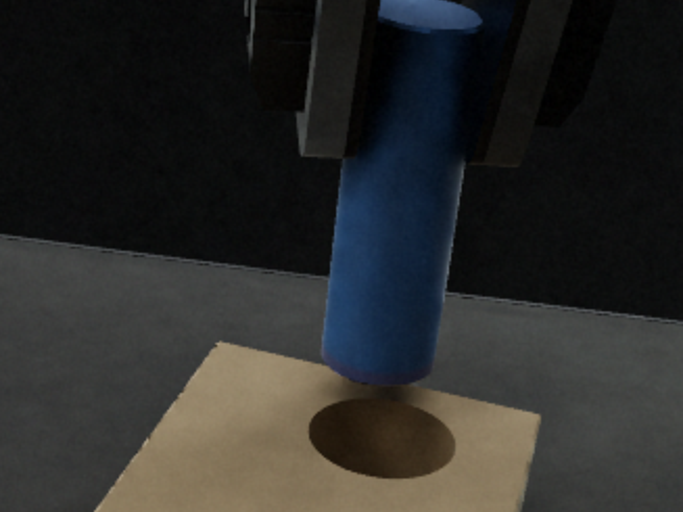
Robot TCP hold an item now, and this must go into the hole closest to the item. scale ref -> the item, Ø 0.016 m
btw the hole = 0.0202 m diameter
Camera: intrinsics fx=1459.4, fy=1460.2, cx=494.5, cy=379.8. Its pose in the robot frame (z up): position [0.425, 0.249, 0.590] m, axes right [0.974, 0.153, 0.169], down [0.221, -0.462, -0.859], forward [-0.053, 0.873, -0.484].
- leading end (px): (377, 360)
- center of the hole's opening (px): (382, 436)
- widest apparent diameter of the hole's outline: 148 px
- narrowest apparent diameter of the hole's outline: 78 px
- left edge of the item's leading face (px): (320, 353)
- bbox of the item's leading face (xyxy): [320, 334, 433, 388]
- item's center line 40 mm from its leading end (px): (413, 87)
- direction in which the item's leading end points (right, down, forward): [-0.15, 0.87, 0.46]
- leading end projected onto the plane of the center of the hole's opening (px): (372, 390)
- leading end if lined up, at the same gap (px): (387, 406)
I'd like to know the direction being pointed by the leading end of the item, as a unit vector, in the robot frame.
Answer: [0.02, -0.02, -1.00]
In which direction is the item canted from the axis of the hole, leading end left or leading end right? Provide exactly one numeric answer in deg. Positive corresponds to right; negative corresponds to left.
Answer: 0.9
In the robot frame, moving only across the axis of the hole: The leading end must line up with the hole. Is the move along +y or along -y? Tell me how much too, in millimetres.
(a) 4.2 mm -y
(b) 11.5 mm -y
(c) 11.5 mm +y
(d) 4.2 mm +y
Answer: b
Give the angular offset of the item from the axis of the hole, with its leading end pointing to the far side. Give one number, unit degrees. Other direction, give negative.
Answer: -1.4
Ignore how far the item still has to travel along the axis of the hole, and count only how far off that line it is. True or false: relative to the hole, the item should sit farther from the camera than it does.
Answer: False
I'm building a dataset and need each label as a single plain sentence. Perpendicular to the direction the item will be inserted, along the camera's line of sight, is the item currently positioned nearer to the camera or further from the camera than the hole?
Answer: It is positioned further from the camera.
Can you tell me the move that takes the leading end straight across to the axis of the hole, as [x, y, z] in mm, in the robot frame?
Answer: [4.0, -11.5, 0.0]
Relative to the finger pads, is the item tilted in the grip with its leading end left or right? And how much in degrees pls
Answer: left, 1.2°
